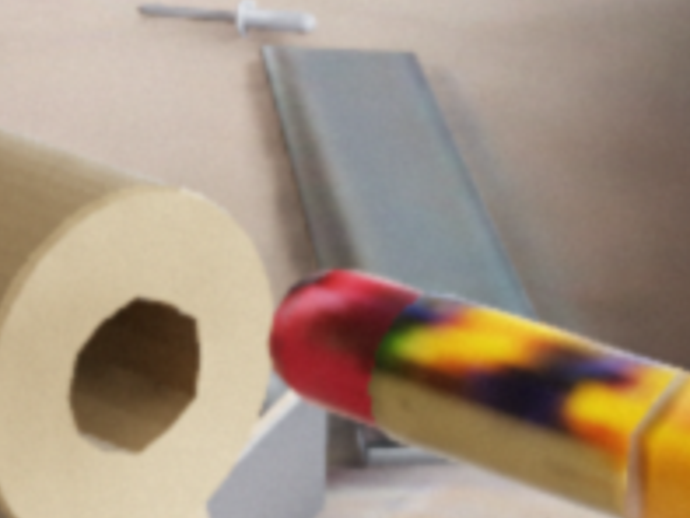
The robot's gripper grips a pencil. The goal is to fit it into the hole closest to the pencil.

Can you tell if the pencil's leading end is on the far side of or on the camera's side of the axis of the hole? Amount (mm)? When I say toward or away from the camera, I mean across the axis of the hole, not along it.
2.9 mm to the camera's side
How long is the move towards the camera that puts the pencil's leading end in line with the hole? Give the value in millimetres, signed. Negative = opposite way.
-2.9
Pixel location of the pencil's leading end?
x=307, y=326
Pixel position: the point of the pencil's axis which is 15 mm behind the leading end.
x=539, y=409
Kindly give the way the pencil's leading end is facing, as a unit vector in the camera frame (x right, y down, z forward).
[-0.86, -0.31, 0.41]
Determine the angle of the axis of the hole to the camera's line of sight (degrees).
47
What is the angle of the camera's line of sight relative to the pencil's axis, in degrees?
51
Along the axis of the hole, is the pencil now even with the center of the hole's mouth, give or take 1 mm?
no
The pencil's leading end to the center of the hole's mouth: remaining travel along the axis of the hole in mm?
12.2 mm
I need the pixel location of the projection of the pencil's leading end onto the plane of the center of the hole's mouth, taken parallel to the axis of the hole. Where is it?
x=138, y=265
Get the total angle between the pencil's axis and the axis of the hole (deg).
1
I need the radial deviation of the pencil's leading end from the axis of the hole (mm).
6.3
